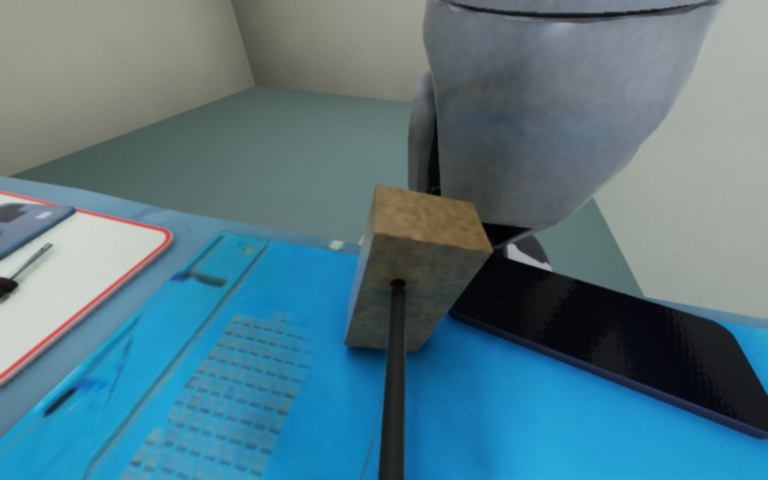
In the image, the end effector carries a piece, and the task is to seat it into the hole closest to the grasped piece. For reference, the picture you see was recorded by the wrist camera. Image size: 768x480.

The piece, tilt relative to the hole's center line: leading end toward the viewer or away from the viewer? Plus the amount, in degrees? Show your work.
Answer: If it were straight, the piece would be seen about 54° from end-on
It's seen about 44° from end-on
Its rear end leans 54 - 44 = 10° toward the viewer, so its leading end points away from the viewer
=> 10 deg away
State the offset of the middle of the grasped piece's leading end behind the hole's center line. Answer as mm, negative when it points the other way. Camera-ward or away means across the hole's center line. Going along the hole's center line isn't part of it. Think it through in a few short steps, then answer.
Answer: Leading end at (398, 287), hole at (398, 283)
Gap along the axis ≈ 0.5 mm
Pushed straight in, it lands at (398, 286)
Its miss has a component of 3.1 px away from the viewer
Scale that way ≈ 1.36 px/mm
Offset = 3.1 / 1.36 = 2.3 mm
=> 2.3
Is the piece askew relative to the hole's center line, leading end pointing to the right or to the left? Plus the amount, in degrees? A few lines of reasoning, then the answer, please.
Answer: Leading end at (398, 287)
50 mm back along its center line: (393, 413)
If it were straight, that would be at (406, 424)
The difference has a component of 11.8 px to the left
At about 3.43 px/mm, that's 11.8 / 3.43 = 3.4 mm
Its rear end leans asin(3.4 / 50) = 4° that way, so its leading end points to the right
=> 4 deg right
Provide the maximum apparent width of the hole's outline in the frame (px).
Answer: 16
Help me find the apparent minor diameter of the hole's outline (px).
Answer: 10
